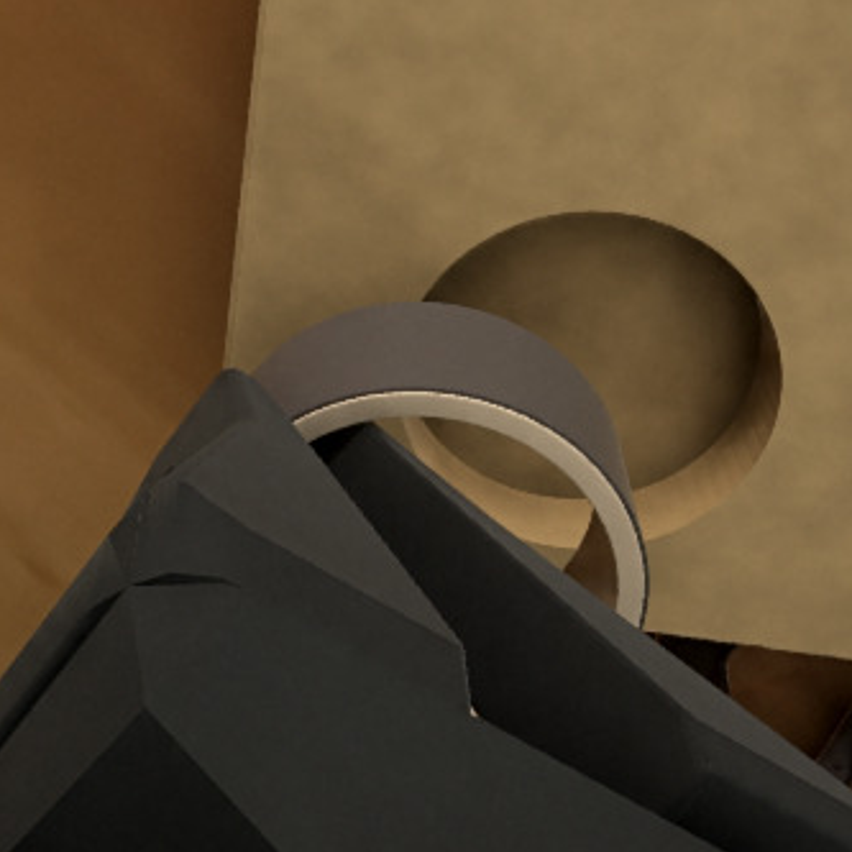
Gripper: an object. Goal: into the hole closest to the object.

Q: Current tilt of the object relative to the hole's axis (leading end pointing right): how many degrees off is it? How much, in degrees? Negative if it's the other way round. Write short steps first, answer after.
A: Leading end at [417, 482]
10 mm back along its center line: [418, 538]
If it were straight, that would be at [418, 536]
The difference has a component of 0.5 px left
At about 9.67 px/mm, that's 0.5 / 9.67 = 0.1 mm
Its back end leans asin(0.1 / 10) = 1° that way, so its leading end points right
Answer: +1

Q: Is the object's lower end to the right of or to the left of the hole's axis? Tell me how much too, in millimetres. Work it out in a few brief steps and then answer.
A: Leading end at [417, 482], hole at [587, 386]
Gap along the axis ≈ 17.4 mm
Pushed straight in, it lands at [417, 401]
Its miss has a component of 171.1 px left
Scale that way ≈ 8.37 px/mm
Offset = 171.1 / 8.37 = 20.4 mm
Answer: Left, 20.4 mm

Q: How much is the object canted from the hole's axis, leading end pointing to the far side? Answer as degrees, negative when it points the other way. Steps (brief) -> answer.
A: Leading end at [417, 482]
10 mm back along its center line: [418, 538]
If it were straight, that would be at [418, 536]
The difference has a component of 1.8 px to the far side
At about 8.37 px/mm, that's 1.8 / 8.37 = 0.2 mm
Its back end leans asin(0.2 / 10) = 1° that way, so its leading end points to the near side
Answer: -1
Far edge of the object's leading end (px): [441, 648]
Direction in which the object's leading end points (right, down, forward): [0.09, -0.32, 0.94]
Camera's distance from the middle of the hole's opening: 18.2 cm
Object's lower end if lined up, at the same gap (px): [606, 466]
